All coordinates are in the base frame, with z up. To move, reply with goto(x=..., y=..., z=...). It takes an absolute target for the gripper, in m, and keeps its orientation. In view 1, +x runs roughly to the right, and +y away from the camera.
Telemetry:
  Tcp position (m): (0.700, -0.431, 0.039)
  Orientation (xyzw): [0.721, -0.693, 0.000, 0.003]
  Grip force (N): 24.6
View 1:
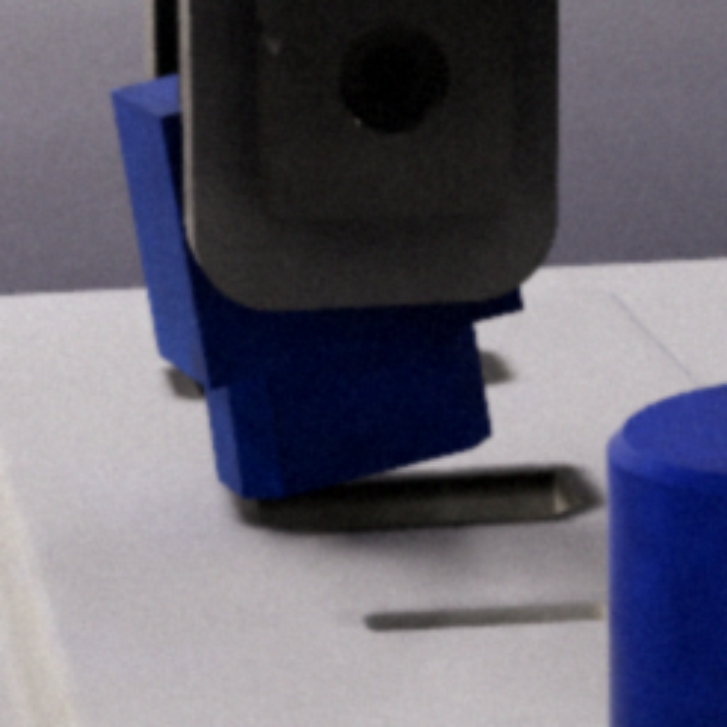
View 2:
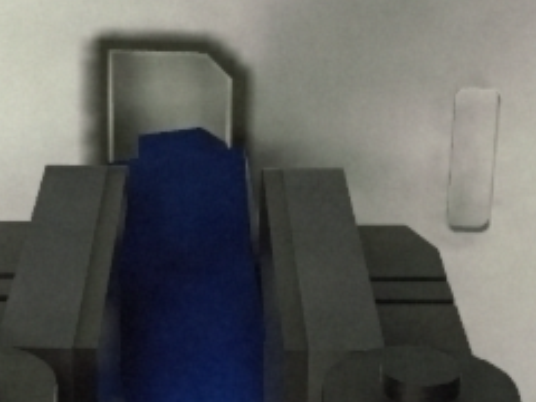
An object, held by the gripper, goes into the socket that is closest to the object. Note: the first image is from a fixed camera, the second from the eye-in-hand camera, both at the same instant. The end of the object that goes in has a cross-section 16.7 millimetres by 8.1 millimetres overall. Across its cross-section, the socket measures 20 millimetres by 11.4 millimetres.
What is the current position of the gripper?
(0.700, -0.431, 0.039)
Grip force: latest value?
24.6 N
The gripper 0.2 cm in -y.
goto(x=0.700, y=-0.433, z=0.039)
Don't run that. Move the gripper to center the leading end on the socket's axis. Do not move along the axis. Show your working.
Now at (0.700, -0.431, 0.039)
Move by (0.004, 0.003, 0.000)
x: 0.700 + 0.004 = 0.704
y: -0.431 + 0.003 = -0.428
z: 0.039 + 0.000 = 0.039
=> goto(x=0.704, y=-0.428, z=0.039)
